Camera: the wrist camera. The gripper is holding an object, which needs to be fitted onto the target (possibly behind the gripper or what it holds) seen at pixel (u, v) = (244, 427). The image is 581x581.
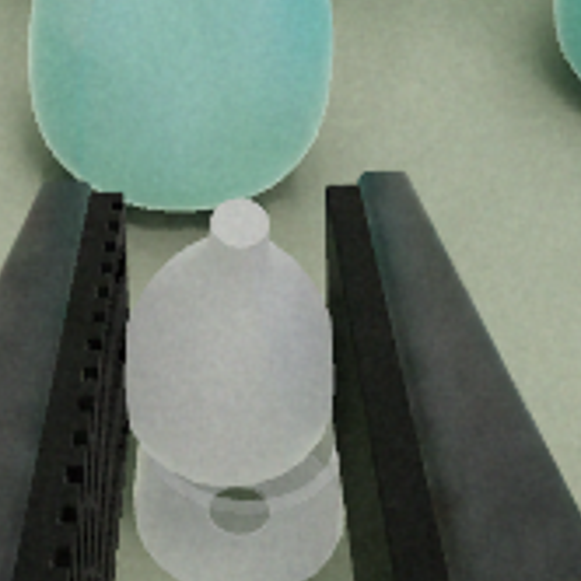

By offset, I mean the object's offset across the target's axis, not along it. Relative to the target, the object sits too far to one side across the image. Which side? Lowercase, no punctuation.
left
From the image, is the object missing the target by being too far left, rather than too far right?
Yes
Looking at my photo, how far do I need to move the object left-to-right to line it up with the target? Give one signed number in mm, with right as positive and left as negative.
+1.8 mm
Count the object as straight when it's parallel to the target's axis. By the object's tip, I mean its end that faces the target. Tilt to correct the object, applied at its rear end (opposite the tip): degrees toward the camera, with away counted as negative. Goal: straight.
-16°
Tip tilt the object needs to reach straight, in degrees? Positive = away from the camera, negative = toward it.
-16°
